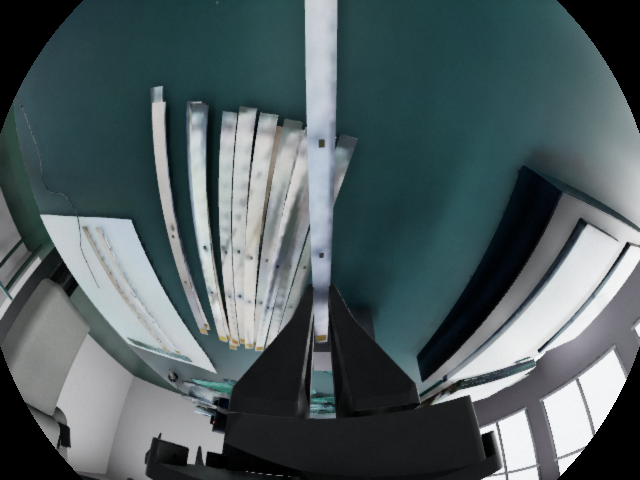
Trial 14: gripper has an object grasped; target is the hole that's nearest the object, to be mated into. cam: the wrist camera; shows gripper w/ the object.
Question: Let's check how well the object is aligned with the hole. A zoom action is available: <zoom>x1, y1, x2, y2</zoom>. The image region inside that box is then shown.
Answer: <zoom>270, 290, 370, 390</zoom>
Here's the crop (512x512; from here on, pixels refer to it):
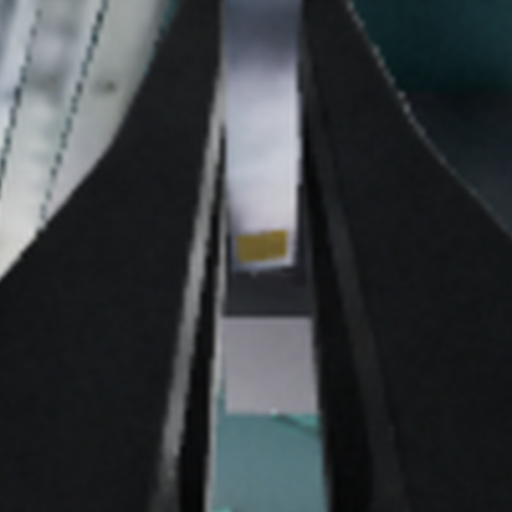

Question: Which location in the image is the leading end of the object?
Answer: (262, 265)

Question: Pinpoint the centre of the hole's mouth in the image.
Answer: (287, 277)

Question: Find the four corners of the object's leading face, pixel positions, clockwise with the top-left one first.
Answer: (231, 264), (291, 257), (293, 265), (232, 272)

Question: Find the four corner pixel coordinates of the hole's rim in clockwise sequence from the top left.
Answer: (254, 269), (320, 270), (320, 285), (253, 284)

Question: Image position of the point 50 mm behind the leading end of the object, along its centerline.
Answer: (262, 86)

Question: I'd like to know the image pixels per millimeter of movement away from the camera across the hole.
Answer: 5.7

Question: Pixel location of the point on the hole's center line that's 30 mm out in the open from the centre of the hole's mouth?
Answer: (290, 175)

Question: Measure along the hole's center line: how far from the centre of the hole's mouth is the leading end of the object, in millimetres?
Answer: 3.8 mm

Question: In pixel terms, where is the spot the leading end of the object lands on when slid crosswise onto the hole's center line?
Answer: (287, 266)

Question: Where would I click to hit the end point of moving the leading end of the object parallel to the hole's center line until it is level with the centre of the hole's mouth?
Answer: (262, 276)

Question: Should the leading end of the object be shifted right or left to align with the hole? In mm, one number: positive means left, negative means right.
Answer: -3.8

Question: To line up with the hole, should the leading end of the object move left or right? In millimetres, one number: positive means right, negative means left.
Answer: +3.8

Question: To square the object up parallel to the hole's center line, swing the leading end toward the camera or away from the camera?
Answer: Toward
